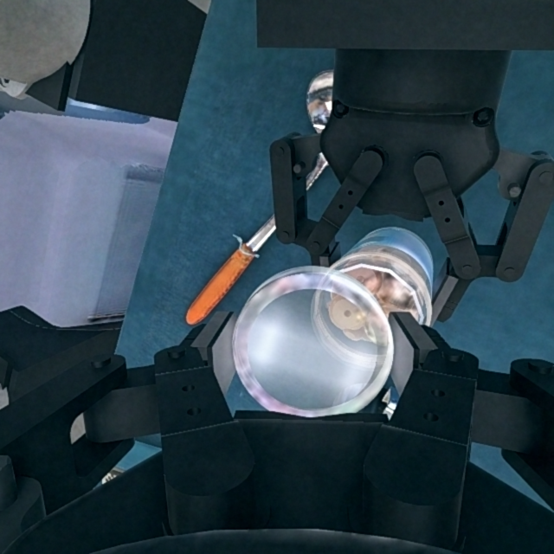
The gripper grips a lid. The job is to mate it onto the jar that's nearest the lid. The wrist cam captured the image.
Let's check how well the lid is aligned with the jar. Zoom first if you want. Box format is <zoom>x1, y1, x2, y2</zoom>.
<zoom>230, 230, 500, 500</zoom>
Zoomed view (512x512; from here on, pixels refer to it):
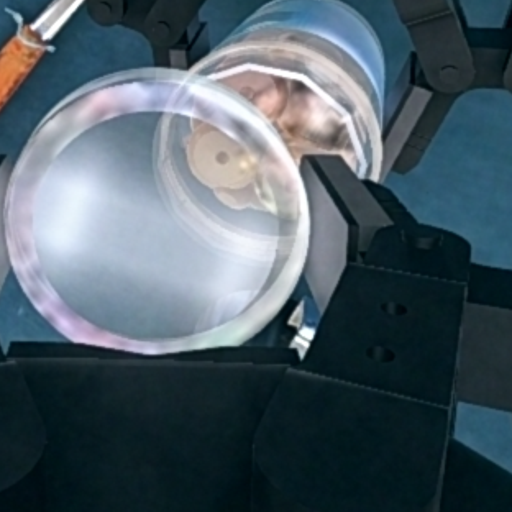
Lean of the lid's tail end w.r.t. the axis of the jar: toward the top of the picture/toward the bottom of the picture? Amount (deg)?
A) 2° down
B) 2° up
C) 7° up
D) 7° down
B
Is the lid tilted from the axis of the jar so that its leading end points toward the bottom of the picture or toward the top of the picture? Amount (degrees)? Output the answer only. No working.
down, 2°
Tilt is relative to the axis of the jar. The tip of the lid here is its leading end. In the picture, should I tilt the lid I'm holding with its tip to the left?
No
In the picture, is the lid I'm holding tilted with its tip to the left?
Yes
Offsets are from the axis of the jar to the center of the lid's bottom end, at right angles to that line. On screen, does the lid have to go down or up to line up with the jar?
Down
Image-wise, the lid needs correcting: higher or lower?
Lower
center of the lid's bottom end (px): (154, 208)
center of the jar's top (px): (253, 165)
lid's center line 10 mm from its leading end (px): (153, 227)
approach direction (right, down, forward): [0.35, -0.22, 0.91]
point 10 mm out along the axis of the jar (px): (246, 179)
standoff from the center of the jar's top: 41.4 mm
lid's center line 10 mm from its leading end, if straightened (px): (139, 228)
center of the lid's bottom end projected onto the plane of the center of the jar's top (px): (200, 146)
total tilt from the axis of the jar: 15°
